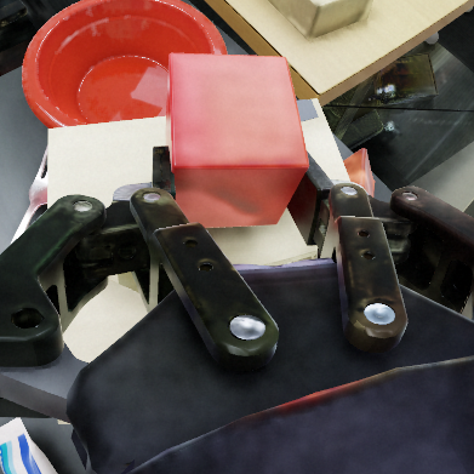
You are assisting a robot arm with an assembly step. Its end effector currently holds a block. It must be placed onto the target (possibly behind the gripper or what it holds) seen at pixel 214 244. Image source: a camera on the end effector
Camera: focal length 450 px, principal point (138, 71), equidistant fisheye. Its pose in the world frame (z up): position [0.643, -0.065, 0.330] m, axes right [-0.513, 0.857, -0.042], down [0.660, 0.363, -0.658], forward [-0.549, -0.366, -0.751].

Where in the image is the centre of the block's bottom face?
(219, 175)

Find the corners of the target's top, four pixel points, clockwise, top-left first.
(47, 127), (317, 96), (407, 359), (55, 427)

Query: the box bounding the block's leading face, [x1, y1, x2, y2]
[165, 126, 277, 230]

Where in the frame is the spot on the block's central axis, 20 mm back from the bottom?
(224, 153)

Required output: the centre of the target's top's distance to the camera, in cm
19.7 cm

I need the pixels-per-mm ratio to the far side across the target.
2.2

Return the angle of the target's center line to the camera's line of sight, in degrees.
20

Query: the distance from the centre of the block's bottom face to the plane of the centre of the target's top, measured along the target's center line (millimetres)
14.4

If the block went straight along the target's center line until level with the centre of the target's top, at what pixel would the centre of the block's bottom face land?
(215, 190)

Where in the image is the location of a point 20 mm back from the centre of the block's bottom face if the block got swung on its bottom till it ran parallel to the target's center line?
(224, 151)

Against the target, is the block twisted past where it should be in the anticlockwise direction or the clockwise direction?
clockwise

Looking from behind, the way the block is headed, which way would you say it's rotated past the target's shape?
Clockwise.

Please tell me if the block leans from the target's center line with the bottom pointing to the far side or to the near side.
far side

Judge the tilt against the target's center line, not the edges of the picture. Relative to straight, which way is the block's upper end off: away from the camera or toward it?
Its upper end is off toward the camera.

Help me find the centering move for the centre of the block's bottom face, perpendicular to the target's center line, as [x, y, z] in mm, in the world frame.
[23.7, 11.2, 0.0]

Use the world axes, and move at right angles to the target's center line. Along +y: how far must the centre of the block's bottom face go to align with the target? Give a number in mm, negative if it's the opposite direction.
+11.2

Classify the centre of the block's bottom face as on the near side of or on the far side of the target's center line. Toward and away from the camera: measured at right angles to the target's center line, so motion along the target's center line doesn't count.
far side

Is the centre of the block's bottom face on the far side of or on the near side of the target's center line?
far side

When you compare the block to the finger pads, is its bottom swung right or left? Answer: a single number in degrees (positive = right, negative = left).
+2

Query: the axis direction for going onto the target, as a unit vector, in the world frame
[0.00, 0.00, -1.00]
